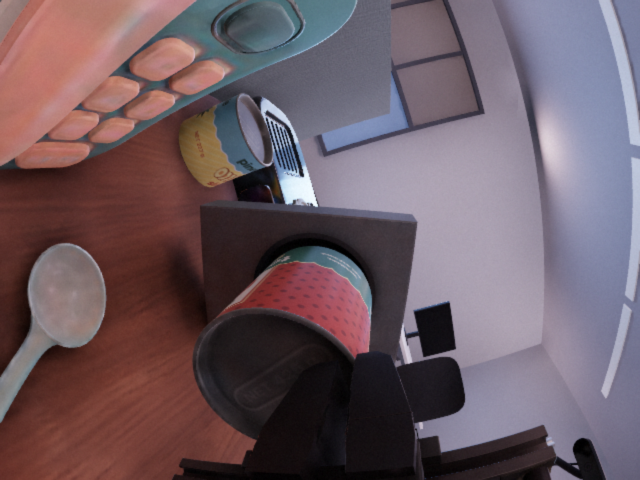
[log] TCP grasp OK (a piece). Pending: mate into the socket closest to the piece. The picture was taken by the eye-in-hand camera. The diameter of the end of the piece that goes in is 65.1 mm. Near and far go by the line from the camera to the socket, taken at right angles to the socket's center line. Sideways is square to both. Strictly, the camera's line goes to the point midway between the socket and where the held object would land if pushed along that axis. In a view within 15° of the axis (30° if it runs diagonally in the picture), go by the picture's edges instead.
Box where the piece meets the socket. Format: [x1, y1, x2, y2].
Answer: [230, 160, 490, 420]
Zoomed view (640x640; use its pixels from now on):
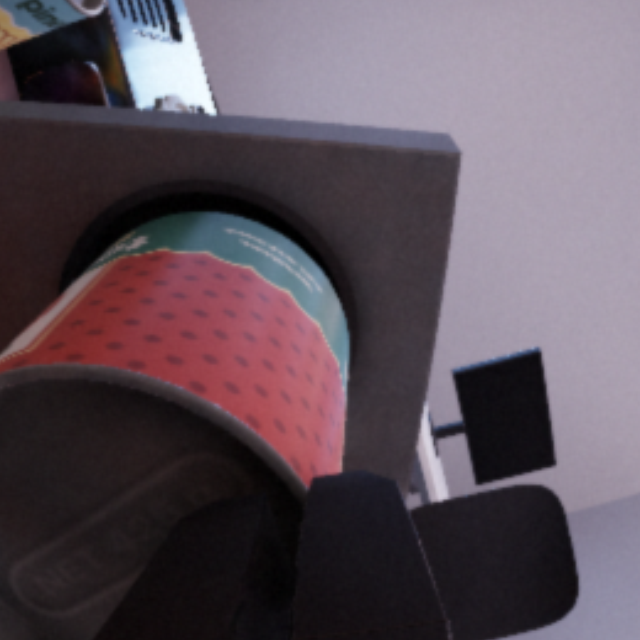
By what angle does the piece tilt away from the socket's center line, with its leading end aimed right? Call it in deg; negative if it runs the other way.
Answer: 1
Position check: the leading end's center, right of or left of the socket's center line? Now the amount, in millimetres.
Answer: right, 2.8 mm
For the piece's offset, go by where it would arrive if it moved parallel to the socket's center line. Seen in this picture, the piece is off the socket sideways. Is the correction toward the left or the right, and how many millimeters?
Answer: Toward the left, 2.8 mm
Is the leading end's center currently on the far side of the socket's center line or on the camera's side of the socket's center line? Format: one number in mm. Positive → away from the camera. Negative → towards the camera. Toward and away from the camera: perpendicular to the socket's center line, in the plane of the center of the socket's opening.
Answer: 0.5
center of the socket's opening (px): (202, 330)
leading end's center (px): (209, 345)
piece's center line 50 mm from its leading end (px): (157, 457)
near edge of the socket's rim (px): (256, 204)
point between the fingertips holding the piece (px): (303, 526)
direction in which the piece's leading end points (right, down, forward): [0.17, -0.23, 0.96]
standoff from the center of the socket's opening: 5.1 mm
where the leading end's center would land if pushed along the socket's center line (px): (213, 336)
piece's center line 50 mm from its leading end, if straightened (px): (160, 461)
